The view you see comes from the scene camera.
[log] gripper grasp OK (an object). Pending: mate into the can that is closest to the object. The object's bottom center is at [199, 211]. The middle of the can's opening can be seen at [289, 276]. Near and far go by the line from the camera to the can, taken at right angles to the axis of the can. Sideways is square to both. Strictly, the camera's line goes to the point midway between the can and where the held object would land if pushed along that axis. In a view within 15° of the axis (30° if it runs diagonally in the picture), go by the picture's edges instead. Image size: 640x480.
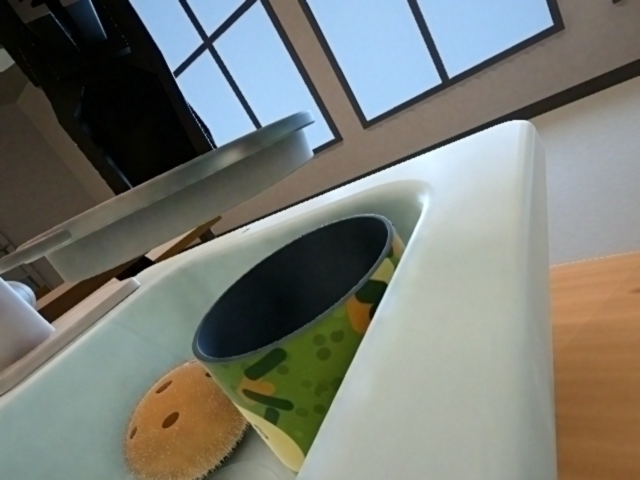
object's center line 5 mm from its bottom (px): [188, 191]
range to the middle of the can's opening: 10.6 cm
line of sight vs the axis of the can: 71°
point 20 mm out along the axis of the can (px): [250, 216]
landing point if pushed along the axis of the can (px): [267, 306]
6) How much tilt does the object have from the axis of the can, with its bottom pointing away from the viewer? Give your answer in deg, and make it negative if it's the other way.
0
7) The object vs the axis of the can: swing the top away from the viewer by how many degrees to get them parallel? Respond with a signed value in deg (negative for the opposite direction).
0
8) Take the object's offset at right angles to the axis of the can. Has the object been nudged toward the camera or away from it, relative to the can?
Toward it
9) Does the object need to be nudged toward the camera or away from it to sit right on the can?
Away from it
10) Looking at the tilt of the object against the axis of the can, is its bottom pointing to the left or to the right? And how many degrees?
left, 5°
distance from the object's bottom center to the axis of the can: 13.1 mm
